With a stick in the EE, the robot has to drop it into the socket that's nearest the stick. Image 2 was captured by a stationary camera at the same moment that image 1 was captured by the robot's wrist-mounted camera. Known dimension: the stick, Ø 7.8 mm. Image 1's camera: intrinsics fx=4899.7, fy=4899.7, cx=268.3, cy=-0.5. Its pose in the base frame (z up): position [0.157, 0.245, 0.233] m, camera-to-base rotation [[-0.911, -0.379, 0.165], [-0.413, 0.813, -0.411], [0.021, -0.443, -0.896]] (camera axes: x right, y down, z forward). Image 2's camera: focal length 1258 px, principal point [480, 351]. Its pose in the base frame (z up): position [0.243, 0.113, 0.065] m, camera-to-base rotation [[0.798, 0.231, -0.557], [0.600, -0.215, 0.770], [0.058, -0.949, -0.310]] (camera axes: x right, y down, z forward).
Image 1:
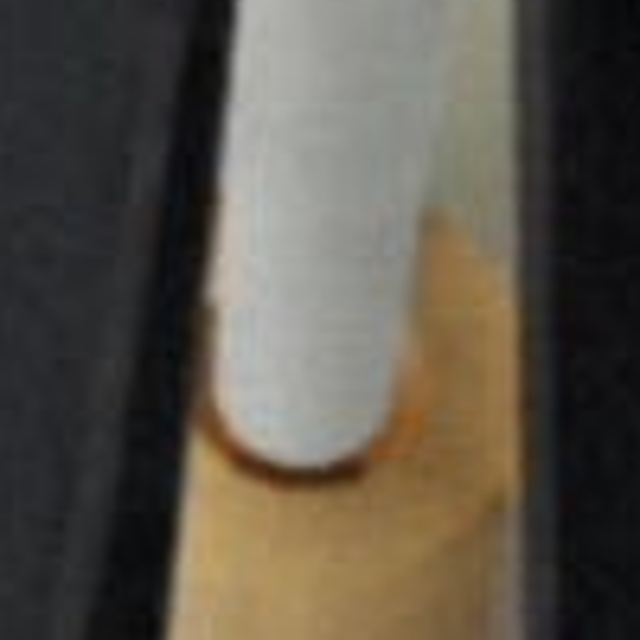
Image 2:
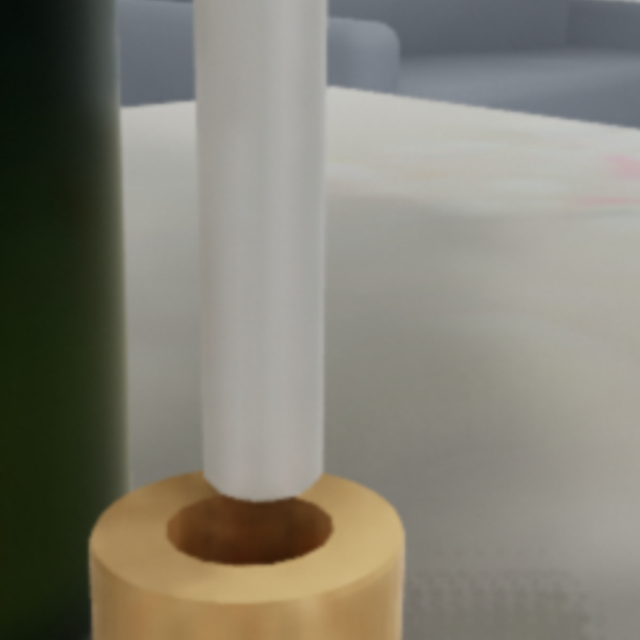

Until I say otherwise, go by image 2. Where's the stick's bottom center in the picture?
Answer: [263, 480]
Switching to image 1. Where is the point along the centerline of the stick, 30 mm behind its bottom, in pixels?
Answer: [331, 106]
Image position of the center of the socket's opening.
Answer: [304, 374]
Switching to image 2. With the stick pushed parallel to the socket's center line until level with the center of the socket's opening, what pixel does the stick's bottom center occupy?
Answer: [263, 516]
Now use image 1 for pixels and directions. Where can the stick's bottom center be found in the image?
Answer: [302, 390]
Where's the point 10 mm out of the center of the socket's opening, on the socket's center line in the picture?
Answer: [310, 288]
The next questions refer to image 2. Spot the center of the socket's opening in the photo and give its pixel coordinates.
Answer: [250, 526]
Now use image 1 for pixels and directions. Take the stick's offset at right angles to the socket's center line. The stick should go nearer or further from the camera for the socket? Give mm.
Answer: Further, 2 mm.
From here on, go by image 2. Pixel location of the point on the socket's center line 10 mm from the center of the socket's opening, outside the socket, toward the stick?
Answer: [250, 387]
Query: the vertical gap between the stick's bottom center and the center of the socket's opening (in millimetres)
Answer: 3 mm
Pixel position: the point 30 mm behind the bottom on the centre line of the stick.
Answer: [260, 26]
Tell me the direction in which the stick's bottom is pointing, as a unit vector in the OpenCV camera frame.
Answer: [-0.05, 0.95, 0.31]
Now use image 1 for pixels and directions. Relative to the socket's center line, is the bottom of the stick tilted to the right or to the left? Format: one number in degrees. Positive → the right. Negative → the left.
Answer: -1
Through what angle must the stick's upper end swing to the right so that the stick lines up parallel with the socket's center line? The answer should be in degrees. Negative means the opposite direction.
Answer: -1
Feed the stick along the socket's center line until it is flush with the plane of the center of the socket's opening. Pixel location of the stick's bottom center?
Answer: [300, 412]
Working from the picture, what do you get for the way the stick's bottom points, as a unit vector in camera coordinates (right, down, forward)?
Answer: [-0.03, 0.44, 0.90]
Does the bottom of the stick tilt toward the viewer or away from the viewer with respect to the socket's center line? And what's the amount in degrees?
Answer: 0°
